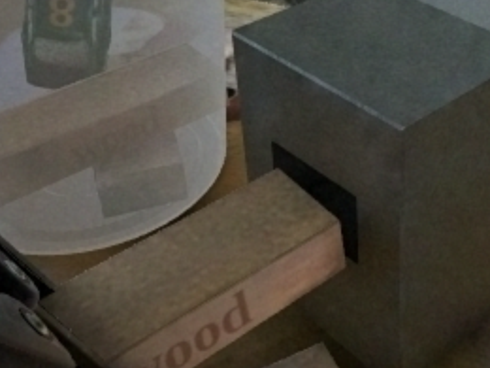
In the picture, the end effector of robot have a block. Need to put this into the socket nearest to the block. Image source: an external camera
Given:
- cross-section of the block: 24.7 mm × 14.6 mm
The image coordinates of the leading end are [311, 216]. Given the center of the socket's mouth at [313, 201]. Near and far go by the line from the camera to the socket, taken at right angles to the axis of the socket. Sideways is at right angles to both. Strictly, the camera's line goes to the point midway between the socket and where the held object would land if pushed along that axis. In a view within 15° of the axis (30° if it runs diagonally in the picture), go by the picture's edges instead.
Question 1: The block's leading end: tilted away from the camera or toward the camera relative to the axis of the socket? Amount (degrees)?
toward, 7°
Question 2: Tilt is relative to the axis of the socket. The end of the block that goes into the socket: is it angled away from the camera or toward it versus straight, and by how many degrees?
Toward the camera, 7°
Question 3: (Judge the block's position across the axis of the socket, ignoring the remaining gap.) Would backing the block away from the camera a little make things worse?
No
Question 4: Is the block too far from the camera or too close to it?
Too close to the camera, by 4 mm.
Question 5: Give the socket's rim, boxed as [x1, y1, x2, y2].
[270, 139, 358, 265]
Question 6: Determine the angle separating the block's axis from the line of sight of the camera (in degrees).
69°
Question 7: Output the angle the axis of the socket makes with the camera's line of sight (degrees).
62°
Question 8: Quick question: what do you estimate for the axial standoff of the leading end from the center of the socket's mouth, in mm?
5 mm
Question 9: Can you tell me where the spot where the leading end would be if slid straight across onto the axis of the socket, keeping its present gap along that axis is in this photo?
[298, 210]
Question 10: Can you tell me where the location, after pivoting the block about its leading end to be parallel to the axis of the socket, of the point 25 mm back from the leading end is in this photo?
[219, 273]
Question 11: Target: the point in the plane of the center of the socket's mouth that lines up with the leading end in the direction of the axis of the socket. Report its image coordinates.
[327, 206]
